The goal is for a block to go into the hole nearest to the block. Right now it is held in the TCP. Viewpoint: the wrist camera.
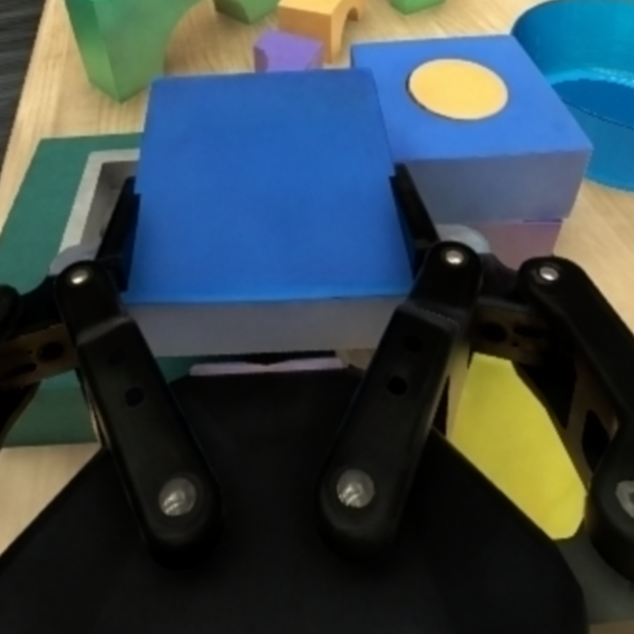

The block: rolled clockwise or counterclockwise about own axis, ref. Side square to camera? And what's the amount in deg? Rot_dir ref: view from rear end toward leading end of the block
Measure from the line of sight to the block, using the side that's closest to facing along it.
Clockwise, 2.1°
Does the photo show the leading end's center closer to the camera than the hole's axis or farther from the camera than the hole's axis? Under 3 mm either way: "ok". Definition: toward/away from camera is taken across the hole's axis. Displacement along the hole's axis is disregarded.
Closer
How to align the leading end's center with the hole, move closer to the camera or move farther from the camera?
Farther
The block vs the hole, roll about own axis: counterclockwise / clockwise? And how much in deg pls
Clockwise, 0.4°
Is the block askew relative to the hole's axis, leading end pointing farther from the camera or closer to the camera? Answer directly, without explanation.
Farther
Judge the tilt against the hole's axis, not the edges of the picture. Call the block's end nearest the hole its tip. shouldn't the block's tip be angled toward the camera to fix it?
yes
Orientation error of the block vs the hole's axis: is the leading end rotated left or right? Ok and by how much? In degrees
Right, 0.7°
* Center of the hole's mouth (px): (181, 230)
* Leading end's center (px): (269, 230)
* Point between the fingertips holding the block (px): (266, 179)
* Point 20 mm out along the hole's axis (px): (174, 196)
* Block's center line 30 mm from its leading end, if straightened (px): (263, 166)
